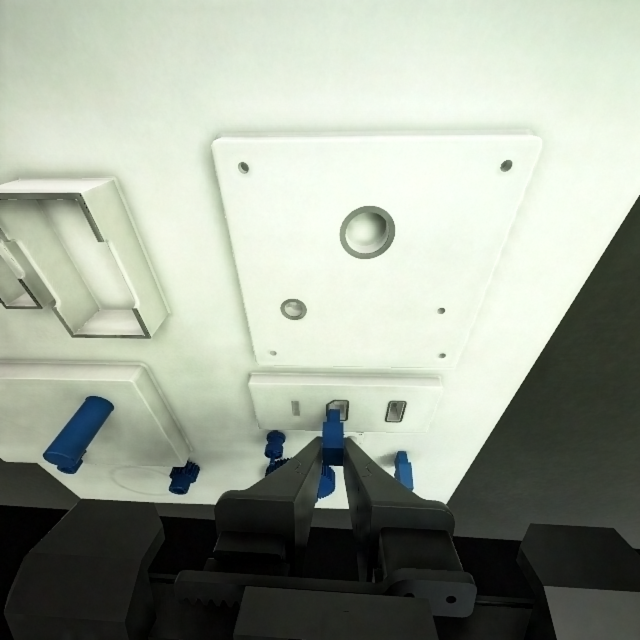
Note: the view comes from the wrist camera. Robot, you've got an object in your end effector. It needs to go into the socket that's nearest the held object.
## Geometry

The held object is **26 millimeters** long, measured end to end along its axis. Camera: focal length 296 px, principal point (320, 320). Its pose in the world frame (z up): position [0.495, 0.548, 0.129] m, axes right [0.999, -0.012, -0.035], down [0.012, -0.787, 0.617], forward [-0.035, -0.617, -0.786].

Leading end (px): (333, 416)
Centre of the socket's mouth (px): (337, 410)
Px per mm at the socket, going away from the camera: 0.9
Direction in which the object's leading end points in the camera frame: [0.05, -0.63, 0.77]
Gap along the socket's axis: 3 mm
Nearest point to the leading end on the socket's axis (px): (337, 415)
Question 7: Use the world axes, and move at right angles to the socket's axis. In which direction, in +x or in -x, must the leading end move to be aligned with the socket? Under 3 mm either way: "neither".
neither
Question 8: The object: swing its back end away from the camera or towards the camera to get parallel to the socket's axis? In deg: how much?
Towards, 1 degree
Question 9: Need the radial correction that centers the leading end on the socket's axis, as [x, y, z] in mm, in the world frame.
[2.3, 1.5, 0.0]
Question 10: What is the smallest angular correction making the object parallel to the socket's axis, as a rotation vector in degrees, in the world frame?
[-1, 1, 0]
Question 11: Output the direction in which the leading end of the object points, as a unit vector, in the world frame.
[0.02, 0.02, -1.00]
